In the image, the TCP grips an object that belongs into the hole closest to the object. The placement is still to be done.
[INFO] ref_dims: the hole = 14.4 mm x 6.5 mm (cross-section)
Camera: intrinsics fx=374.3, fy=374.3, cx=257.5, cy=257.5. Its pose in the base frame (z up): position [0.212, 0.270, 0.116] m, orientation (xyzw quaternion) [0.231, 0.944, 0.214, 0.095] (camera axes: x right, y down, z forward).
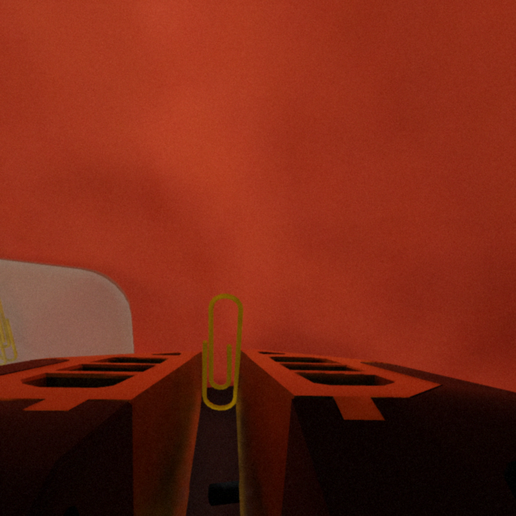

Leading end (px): (219, 409)
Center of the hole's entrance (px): (232, 492)
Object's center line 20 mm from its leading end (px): (220, 348)
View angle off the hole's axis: 31°
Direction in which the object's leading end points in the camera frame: [-0.06, 0.90, 0.44]
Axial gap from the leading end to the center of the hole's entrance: 34.4 mm
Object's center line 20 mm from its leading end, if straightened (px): (221, 349)
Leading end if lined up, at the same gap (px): (238, 411)
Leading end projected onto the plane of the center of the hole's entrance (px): (216, 490)
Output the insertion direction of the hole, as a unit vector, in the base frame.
[0.54, 0.84, 0.00]
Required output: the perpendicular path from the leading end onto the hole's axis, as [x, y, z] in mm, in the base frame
[-4.0, 2.6, -0.2]
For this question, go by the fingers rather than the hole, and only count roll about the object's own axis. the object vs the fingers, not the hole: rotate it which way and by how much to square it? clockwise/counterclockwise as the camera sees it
counterclockwise, 5°
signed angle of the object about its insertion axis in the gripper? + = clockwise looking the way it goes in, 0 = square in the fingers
+5°
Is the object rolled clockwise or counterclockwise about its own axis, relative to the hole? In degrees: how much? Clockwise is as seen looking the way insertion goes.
11° clockwise
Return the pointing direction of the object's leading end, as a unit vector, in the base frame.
[0.53, 0.85, 0.02]
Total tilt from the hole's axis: 1°
